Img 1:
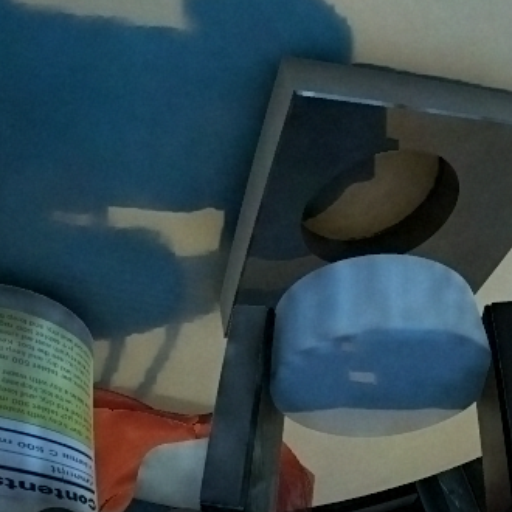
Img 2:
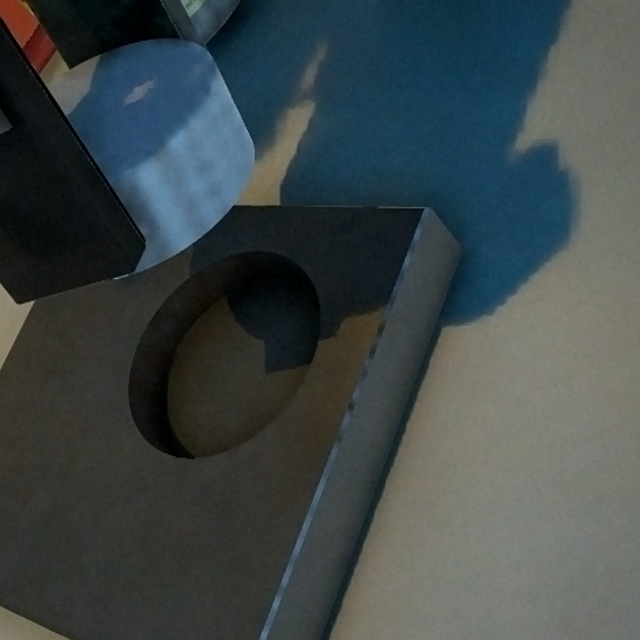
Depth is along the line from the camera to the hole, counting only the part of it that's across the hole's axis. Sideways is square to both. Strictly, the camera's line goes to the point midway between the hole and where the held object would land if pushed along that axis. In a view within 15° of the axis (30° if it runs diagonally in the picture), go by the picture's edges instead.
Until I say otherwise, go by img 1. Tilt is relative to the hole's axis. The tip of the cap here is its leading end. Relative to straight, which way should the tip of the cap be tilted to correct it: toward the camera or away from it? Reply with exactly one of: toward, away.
toward
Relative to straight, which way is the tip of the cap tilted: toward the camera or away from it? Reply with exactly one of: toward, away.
away
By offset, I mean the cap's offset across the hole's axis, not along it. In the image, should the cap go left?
No
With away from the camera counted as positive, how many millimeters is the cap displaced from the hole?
-6.7 mm
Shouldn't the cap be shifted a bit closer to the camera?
No
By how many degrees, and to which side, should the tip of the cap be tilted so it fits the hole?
9° to the left
